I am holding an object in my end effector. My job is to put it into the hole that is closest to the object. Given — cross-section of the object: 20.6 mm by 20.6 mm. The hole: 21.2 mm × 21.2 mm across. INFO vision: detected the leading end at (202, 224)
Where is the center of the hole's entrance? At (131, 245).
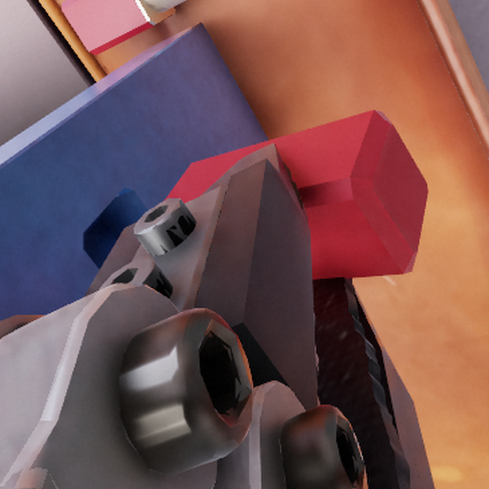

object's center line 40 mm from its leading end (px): (368, 193)
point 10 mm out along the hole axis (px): (166, 234)
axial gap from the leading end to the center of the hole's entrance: 20.2 mm
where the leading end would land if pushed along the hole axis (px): (129, 247)
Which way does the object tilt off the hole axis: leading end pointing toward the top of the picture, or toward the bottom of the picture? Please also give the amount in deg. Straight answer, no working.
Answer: up, 5.0 degrees
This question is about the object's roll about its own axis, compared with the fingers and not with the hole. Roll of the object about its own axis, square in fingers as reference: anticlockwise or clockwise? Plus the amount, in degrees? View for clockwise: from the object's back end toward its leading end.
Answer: anticlockwise, 6.8 degrees
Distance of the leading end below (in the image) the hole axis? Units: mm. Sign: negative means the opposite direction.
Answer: 0.3
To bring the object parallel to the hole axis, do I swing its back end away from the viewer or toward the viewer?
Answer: away
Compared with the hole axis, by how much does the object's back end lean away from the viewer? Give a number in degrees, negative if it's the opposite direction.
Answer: -12.5
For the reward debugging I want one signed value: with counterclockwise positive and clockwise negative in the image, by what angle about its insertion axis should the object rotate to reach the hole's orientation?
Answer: -7.1°
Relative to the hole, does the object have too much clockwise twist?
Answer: No.
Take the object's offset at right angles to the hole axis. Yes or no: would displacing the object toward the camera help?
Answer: No
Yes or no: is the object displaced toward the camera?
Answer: Yes
